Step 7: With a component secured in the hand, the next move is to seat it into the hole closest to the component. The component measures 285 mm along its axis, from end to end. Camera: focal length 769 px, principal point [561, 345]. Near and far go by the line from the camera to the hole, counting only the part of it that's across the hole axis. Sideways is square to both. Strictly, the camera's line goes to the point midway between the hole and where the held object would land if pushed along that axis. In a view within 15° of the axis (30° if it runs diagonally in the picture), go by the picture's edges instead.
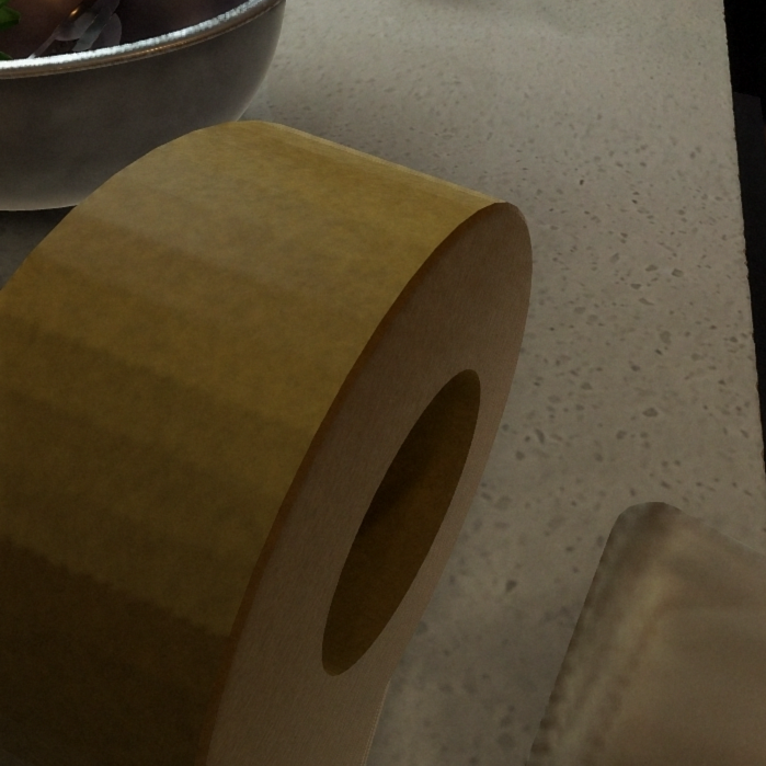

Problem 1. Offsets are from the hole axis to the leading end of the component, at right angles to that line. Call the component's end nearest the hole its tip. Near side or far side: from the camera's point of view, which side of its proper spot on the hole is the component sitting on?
Near side
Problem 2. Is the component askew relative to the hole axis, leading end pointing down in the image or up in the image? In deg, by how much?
0°
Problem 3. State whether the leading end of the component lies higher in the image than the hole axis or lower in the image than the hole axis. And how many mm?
10.2 mm lower
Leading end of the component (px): [560, 662]
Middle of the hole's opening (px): [413, 514]
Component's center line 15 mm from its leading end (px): [680, 713]
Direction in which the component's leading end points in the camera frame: [-0.93, -0.34, 0.13]
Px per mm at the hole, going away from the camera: 1.5
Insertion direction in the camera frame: [-0.93, -0.34, 0.12]
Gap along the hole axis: 27.8 mm
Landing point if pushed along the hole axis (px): [349, 573]
